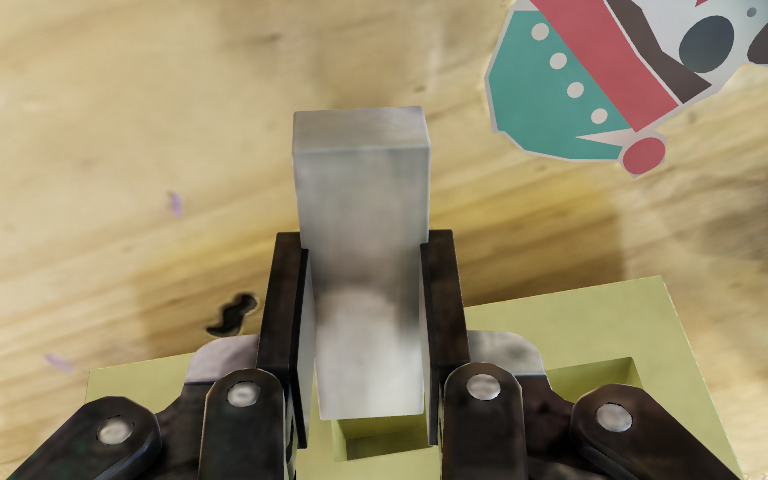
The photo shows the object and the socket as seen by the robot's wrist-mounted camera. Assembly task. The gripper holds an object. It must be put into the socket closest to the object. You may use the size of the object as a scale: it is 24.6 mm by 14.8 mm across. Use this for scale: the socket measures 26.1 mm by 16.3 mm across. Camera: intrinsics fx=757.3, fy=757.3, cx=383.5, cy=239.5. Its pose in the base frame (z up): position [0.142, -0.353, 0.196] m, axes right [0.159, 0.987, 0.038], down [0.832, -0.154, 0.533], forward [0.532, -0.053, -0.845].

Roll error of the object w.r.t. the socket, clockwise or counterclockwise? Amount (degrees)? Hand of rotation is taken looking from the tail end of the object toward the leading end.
1 deg clockwise
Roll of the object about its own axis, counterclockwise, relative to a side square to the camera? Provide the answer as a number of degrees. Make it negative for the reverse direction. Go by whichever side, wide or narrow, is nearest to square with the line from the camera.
1
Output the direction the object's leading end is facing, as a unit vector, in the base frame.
[0.98, -0.14, -0.12]
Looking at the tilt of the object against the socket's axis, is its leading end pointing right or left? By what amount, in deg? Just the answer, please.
10 deg left
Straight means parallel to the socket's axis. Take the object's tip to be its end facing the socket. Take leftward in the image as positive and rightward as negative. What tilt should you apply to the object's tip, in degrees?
-10°
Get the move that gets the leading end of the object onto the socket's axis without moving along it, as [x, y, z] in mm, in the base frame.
[0.0, -0.2, -0.1]
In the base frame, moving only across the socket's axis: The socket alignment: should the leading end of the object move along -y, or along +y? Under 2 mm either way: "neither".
neither
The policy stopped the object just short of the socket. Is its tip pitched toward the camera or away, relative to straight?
Its tip is pitched toward the camera.
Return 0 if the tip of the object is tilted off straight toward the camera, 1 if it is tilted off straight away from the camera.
0
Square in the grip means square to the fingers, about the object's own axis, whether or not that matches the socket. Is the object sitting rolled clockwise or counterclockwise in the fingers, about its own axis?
Counterclockwise
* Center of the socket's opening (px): [380, 425]
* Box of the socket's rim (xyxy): [330, 389, 433, 462]
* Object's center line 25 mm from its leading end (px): [367, 321]
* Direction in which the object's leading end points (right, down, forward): [0.01, 0.78, 0.63]
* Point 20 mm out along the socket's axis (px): [369, 391]
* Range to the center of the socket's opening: 20.6 cm
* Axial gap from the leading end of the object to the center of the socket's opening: 18.7 mm
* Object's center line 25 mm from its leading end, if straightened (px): [353, 342]
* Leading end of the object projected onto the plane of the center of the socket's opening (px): [381, 425]
